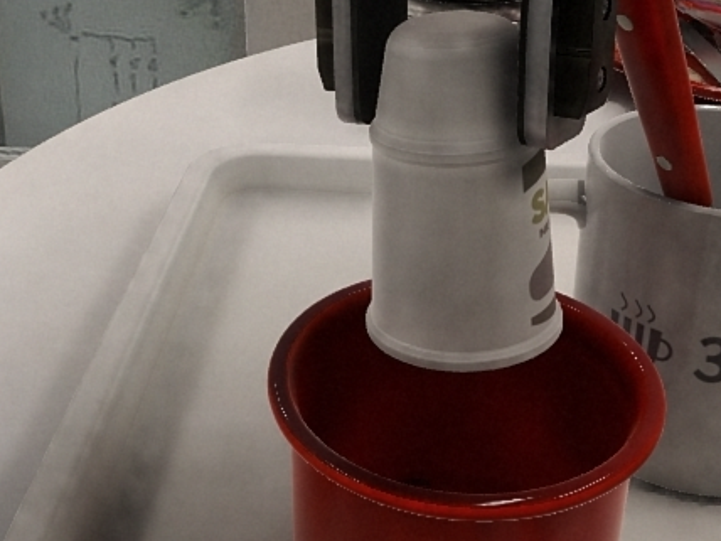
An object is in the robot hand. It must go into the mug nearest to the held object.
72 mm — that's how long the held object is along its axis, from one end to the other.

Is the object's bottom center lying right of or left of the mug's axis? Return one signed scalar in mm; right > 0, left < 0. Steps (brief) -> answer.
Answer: Bottom at (463, 322), mug at (464, 371)
Gap along the axis ≈ 10.3 mm
Pushed straight in, it lands at (461, 358)
Its miss has a component of 3.4 px left
Scale that way ≈ 4.27 px/mm
Offset = 3.4 / 4.27 = 0.8 mm
Final answer: -0.8
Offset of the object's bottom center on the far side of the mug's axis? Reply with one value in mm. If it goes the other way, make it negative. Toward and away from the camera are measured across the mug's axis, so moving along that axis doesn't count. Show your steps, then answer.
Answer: Bottom at (463, 322), mug at (464, 371)
Gap along the axis ≈ 10.3 mm
Pushed straight in, it lands at (461, 358)
Its miss has a component of 13.2 px farther from the camera
Scale that way ≈ 2.46 px/mm
Offset = 13.2 / 2.46 = 5.4 mm
Final answer: 5.4
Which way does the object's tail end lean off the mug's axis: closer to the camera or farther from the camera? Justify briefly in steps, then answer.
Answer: Bottom at (463, 322)
50 mm back along its center line: (456, 120)
If it were straight, that would be at (474, 126)
The difference has a component of 6.5 px farther from the camera
At about 1.8 px/mm, that's 6.5 / 1.8 = 3.6 mm
Its tail end leans asin(3.6 / 50) = 4° that way, so its bottom points closer to the camera
Final answer: Farther
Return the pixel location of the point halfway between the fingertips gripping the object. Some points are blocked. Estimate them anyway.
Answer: (458, 129)
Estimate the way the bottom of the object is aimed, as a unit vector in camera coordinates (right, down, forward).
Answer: [0.08, 0.93, 0.36]
